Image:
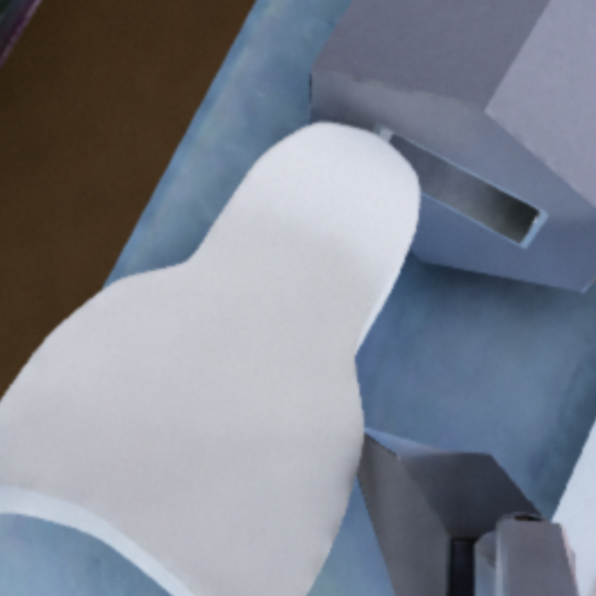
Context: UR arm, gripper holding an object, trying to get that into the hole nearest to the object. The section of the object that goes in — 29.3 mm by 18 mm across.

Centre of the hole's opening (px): (452, 187)
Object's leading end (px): (368, 158)
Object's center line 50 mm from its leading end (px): (221, 386)
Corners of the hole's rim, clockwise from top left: (381, 126), (542, 211), (520, 244), (373, 166)
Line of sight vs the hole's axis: 69.1°
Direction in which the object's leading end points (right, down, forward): [0.53, -0.77, 0.35]
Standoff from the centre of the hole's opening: 2.8 mm
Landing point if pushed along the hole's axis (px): (376, 145)
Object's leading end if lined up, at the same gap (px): (444, 200)
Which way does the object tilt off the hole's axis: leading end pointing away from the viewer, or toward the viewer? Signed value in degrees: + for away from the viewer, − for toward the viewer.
11.1
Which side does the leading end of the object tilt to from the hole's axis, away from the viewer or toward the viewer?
Away
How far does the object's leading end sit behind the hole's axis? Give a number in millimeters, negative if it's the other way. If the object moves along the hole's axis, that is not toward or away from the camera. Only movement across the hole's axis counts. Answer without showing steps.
0.8
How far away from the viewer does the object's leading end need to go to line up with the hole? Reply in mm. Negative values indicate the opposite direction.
-0.8
